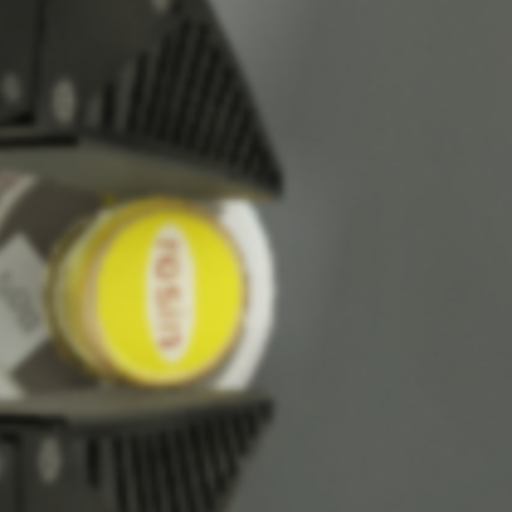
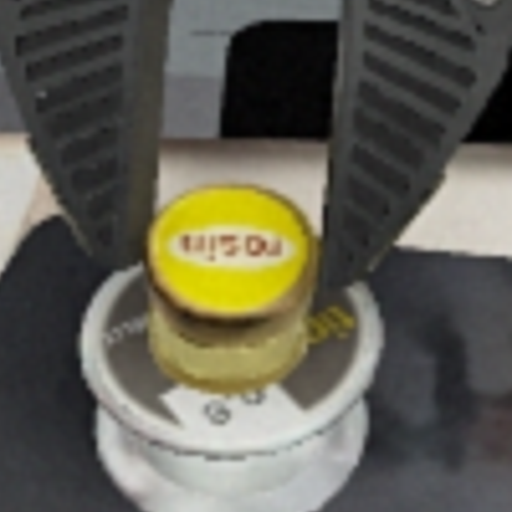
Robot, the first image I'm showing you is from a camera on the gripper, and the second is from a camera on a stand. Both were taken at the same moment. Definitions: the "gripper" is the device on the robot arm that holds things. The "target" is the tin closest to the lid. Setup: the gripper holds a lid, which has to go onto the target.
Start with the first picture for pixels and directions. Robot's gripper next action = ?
Swing the lid's tail end 10.5° left, pivoting on its leading end. Shift the lid 0.5 mm down in the image. Then slide it straight on.
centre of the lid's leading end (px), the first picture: (149, 293)
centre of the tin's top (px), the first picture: (139, 296)
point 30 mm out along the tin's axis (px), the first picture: (184, 299)
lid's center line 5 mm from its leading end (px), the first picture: (161, 293)
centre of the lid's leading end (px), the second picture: (231, 273)
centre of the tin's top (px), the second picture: (228, 293)
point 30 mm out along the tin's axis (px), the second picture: (228, 163)
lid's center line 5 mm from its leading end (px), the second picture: (231, 256)
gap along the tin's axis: 5.7 mm
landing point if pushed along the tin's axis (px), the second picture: (231, 295)
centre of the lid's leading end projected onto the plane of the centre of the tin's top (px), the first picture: (141, 292)
